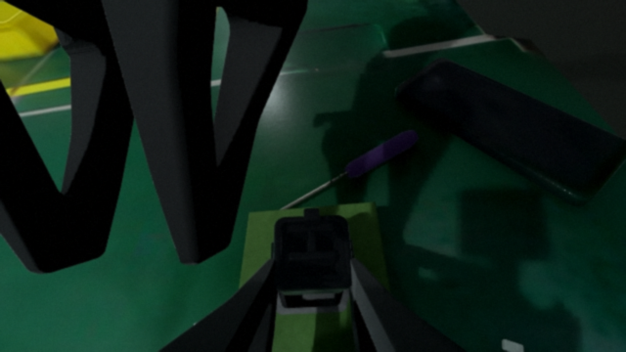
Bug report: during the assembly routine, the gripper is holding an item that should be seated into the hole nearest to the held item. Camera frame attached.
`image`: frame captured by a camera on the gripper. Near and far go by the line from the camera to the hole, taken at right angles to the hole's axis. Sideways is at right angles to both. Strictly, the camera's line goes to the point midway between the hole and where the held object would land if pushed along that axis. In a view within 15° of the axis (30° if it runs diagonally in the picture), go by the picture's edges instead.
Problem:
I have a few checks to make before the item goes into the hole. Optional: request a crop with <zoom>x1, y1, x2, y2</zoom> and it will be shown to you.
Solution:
<zoom>230, 202, 380, 352</zoom>
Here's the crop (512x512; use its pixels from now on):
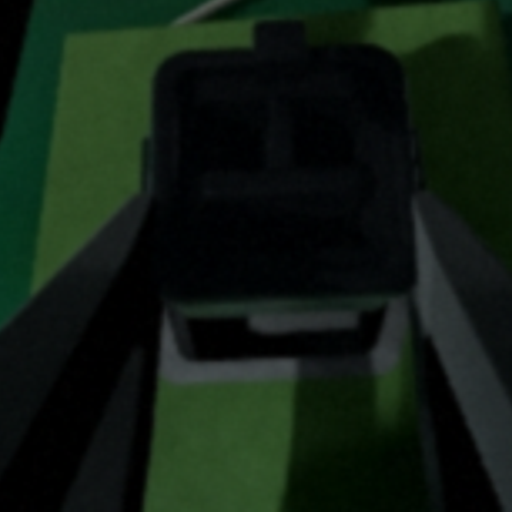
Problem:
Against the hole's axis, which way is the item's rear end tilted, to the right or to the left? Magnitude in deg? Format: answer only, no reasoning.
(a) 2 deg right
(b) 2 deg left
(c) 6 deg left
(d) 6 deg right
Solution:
d
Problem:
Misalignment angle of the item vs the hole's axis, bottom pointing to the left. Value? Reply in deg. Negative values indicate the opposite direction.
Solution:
6
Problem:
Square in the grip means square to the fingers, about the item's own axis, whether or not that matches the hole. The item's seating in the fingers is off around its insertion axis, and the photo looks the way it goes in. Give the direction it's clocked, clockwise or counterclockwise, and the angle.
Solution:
counterclockwise, 2°
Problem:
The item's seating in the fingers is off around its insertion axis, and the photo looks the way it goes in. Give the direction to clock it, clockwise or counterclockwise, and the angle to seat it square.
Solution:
clockwise, 2°
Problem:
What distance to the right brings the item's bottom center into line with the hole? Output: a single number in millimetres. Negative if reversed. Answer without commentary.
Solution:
-3.1
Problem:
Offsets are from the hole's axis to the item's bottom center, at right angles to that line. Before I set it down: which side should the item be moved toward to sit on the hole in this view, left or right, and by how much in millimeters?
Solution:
Left, 3.1 millimeters
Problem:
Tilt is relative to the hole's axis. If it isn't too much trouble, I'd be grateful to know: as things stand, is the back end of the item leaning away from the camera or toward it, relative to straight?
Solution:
Toward
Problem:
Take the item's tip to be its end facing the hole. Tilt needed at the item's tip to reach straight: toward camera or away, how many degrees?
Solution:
Toward, 10°
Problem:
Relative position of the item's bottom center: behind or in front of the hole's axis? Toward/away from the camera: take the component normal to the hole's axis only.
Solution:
in front
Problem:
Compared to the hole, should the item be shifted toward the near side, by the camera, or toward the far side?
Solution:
Toward the far side, 1.9 mm.
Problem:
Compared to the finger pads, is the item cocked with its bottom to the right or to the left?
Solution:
left
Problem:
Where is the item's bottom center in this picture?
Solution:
[278, 210]
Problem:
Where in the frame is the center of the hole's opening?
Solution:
[276, 257]
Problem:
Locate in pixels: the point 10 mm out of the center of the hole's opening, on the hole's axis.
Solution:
[265, 236]
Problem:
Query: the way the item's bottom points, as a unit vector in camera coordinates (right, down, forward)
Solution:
[-0.03, 0.50, 0.86]
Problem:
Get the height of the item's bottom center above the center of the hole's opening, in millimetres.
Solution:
22.0 mm
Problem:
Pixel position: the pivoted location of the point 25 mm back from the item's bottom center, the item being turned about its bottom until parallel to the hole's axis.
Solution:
[247, 136]
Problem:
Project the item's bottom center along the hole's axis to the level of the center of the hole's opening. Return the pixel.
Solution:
[299, 258]
